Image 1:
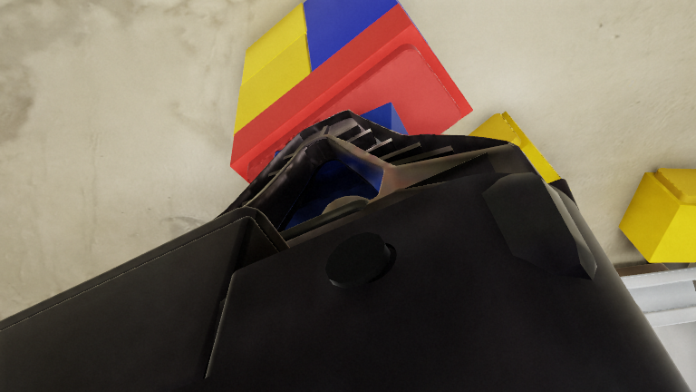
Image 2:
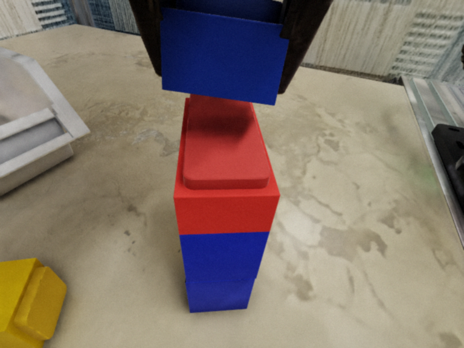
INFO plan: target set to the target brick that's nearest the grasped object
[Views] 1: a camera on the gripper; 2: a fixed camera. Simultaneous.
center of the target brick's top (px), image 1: (352, 146)
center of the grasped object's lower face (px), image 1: (361, 177)
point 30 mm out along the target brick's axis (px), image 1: (367, 211)
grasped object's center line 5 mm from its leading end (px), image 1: (360, 188)
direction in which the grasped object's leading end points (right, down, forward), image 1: [0.07, -0.61, 0.79]
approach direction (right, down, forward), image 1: [-0.11, -0.57, 0.81]
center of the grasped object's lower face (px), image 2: (223, 84)
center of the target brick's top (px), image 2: (222, 124)
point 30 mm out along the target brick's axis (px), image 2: (226, 36)
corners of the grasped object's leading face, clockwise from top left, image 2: (161, 89), (187, 69), (268, 81), (274, 106)
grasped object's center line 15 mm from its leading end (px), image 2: (229, 33)
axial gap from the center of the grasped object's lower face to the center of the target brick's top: 16 mm
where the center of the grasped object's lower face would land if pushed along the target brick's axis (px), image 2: (222, 125)
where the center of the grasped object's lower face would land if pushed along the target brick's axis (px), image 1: (353, 146)

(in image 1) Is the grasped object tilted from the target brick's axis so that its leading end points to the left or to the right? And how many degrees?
10.4° right

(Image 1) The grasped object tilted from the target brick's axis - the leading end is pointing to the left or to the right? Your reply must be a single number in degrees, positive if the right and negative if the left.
10.4

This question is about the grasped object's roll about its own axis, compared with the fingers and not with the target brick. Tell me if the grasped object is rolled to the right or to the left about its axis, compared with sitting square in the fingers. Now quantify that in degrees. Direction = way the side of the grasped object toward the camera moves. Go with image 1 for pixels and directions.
0.3° right

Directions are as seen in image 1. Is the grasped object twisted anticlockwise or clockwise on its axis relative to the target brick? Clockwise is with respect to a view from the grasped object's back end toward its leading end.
clockwise

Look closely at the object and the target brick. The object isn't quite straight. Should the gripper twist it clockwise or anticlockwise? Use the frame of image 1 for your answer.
anticlockwise

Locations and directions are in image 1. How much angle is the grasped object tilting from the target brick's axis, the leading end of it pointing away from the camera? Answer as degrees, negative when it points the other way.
0.0

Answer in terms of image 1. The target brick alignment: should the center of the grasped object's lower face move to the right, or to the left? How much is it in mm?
0 mm
